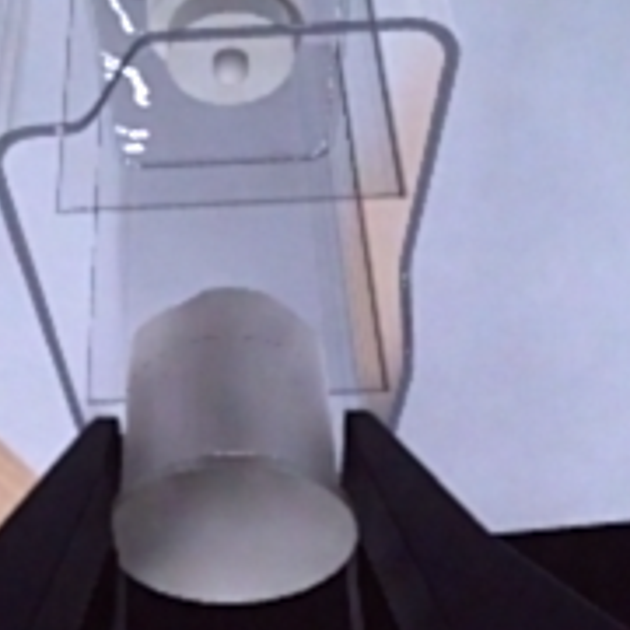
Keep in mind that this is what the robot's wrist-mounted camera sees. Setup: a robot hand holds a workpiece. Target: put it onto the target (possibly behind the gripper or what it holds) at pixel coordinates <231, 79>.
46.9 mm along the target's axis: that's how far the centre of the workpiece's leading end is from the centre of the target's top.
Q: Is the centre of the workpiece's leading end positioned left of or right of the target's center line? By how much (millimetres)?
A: left, 3 mm

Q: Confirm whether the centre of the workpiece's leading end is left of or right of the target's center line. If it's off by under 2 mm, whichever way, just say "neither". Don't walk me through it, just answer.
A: left

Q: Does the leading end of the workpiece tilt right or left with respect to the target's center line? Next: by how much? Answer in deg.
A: 0°

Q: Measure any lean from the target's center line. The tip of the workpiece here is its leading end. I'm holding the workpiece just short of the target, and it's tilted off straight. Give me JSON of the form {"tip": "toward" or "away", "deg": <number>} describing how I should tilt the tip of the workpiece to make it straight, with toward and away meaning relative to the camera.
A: {"tip": "toward", "deg": 13}

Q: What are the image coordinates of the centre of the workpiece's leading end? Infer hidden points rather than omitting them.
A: (225, 356)

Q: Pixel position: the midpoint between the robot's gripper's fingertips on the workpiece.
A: (232, 452)

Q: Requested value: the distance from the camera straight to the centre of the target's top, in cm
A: 15.5 cm

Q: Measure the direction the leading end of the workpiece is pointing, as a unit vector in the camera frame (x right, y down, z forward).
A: [0.00, -0.70, 0.72]

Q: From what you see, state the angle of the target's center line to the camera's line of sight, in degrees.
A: 46°

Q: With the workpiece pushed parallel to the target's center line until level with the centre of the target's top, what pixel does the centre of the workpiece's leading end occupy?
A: (214, 81)

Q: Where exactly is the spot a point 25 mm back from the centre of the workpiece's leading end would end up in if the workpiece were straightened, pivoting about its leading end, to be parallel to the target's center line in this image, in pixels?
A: (233, 553)
